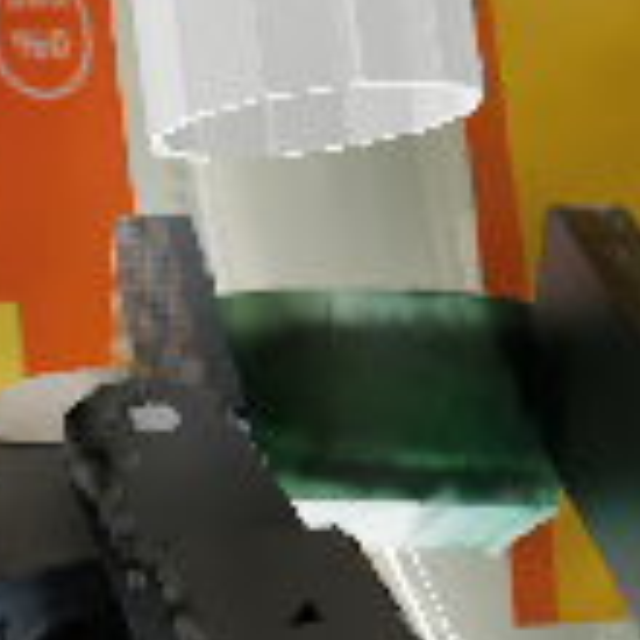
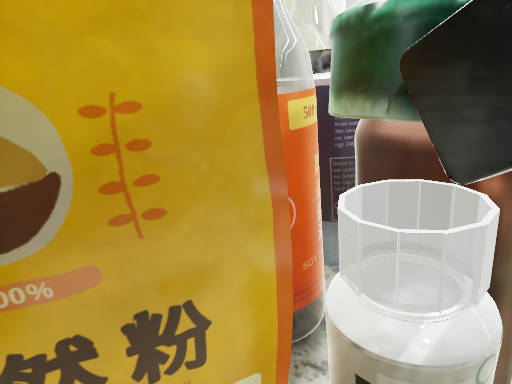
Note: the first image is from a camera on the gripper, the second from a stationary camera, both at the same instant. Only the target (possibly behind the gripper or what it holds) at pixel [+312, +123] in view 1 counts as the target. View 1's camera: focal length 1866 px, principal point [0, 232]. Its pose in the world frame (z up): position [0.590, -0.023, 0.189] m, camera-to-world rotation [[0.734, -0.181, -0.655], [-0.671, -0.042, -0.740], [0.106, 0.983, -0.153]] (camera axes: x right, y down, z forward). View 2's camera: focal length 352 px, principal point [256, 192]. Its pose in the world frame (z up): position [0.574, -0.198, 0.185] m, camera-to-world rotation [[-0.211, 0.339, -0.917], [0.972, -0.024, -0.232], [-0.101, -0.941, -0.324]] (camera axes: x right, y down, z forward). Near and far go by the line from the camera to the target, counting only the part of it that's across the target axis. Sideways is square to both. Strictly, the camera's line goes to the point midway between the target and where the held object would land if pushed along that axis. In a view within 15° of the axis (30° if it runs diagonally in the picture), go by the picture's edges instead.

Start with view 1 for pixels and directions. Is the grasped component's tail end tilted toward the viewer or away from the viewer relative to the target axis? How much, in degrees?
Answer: toward, 1°
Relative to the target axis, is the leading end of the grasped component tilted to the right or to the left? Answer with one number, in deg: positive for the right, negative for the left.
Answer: 7
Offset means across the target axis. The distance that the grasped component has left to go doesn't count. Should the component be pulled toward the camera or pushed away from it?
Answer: pushed
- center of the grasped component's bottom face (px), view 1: [341, 310]
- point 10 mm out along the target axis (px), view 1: [326, 221]
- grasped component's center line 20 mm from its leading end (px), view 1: [344, 516]
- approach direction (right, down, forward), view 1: [-0.11, -0.98, 0.15]
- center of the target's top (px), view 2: [411, 201]
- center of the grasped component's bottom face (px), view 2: [423, 117]
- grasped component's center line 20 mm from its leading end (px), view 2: [435, 13]
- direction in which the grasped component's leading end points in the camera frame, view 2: [0.00, 0.97, 0.26]
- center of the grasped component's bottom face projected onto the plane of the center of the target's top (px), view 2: [418, 203]
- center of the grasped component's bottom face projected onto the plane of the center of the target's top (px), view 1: [315, 120]
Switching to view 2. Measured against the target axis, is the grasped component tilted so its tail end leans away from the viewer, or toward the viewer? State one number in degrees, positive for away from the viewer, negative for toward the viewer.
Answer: 6
